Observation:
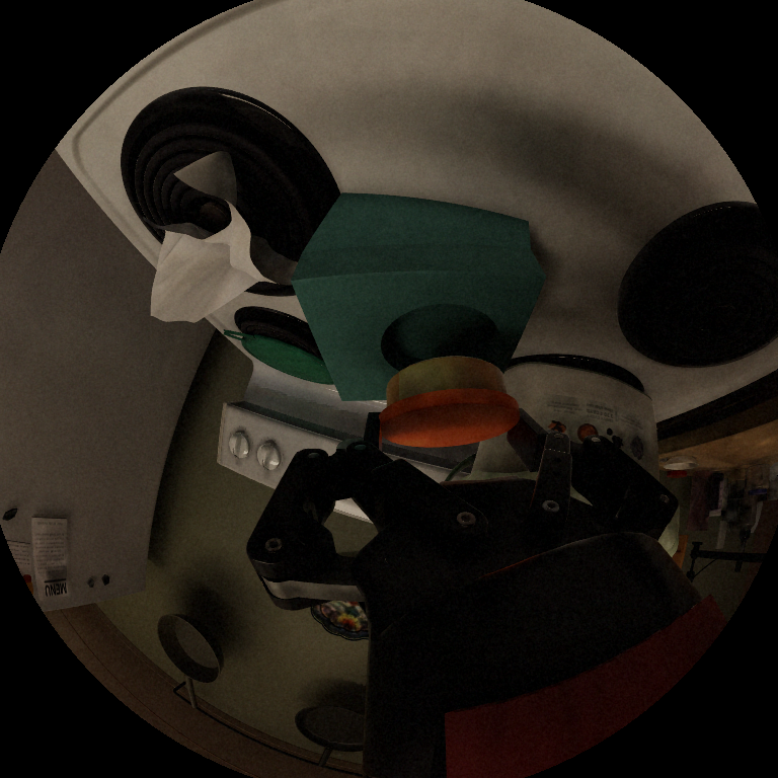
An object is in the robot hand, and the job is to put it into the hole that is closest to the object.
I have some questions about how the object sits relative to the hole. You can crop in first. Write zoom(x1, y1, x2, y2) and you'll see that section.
zoom(350, 270, 570, 490)
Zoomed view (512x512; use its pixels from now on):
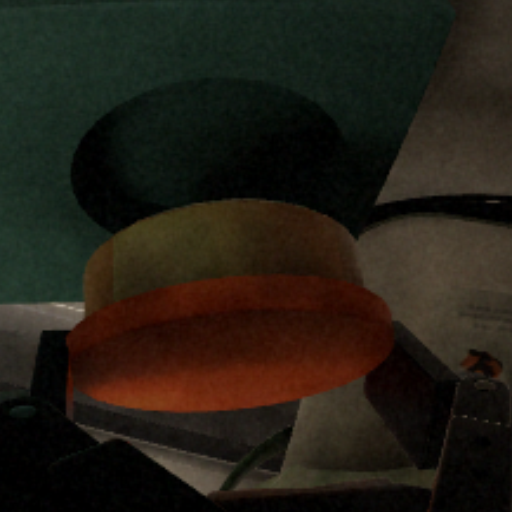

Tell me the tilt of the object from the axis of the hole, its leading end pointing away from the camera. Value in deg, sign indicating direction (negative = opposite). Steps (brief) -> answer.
If it were straight, the object would be seen about 60° from end-on
It's seen about 65° from end-on
Its tail end leans 65 - 60 = 5° further from the camera, so its leading end points nearer to the camera
=> -5

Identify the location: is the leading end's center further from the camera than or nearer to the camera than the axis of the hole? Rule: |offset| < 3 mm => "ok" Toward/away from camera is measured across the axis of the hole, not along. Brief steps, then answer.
Leading end at (220, 267), hole at (210, 179)
Gap along the axis ≈ 20.2 mm
Pushed straight in, it lands at (214, 202)
Its miss has a component of 22.9 px further from the camera
Scale that way ≈ 2.29 px/mm
Offset = 22.9 / 2.29 = 10.0 mm
=> further

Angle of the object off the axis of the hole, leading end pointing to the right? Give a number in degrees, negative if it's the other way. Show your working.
Leading end at (220, 267)
20 mm back along its center line: (228, 343)
If it were straight, that would be at (227, 340)
The difference has a component of 1.0 px to the right
At about 4.2 px/mm, that's 1.0 / 4.2 = 0.2 mm
Its tail end leans asin(0.2 / 20) = 1° that way, so its leading end points to the left
=> -1

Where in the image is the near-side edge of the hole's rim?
(197, 78)

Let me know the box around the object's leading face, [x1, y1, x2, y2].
[85, 195, 352, 317]

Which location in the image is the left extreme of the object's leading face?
(88, 281)

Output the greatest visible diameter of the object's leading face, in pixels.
268 px

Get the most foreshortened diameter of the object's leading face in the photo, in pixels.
119 px

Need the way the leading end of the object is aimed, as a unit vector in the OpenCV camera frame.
[-0.01, -0.90, 0.43]

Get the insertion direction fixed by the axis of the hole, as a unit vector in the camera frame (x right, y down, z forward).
[0.01, -0.87, 0.49]

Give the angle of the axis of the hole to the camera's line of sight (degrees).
52°

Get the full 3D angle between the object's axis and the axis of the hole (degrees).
5°
